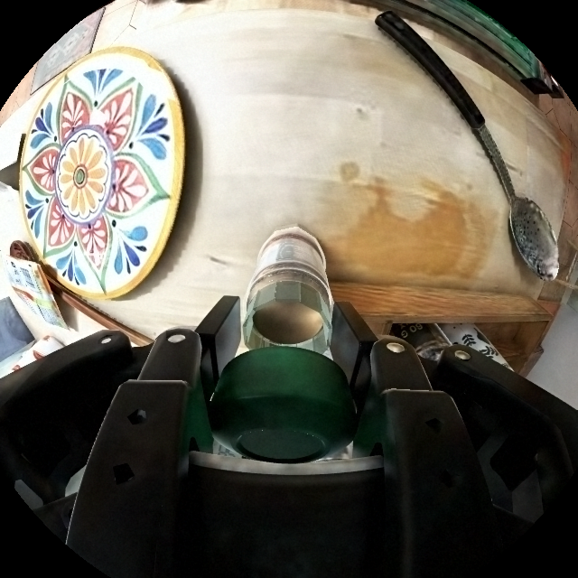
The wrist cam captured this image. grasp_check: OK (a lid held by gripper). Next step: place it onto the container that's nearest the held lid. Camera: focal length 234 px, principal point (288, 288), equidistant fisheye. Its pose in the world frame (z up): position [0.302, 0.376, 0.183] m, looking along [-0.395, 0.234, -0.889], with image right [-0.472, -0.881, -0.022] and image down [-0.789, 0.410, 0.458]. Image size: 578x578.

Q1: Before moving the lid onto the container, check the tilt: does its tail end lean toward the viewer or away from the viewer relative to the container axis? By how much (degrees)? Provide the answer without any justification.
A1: 0°
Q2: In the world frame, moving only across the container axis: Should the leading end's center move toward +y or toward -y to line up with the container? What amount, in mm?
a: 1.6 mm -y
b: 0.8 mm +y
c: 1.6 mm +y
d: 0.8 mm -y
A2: a
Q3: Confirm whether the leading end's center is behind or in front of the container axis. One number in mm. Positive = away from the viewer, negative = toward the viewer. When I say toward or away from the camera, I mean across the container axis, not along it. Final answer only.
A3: 2.6
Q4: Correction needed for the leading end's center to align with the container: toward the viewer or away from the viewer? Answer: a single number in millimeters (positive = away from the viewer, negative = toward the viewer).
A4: -2.6
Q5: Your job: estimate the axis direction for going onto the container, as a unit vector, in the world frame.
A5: [0.00, 0.00, -1.00]
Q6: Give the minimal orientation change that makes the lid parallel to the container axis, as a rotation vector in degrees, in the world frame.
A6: [0, 0, 0]
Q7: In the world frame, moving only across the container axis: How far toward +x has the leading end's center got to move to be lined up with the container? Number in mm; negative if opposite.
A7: 2.1
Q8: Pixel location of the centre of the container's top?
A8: (287, 337)
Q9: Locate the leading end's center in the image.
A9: (283, 392)
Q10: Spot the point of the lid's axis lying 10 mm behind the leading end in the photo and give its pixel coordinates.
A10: (282, 419)
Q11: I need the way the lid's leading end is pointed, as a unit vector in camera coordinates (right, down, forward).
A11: [0.02, -0.46, 0.89]
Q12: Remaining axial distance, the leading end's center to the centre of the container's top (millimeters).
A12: 24.3 mm
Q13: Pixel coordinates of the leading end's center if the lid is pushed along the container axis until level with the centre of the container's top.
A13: (286, 342)
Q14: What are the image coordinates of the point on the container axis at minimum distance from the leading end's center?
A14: (284, 387)
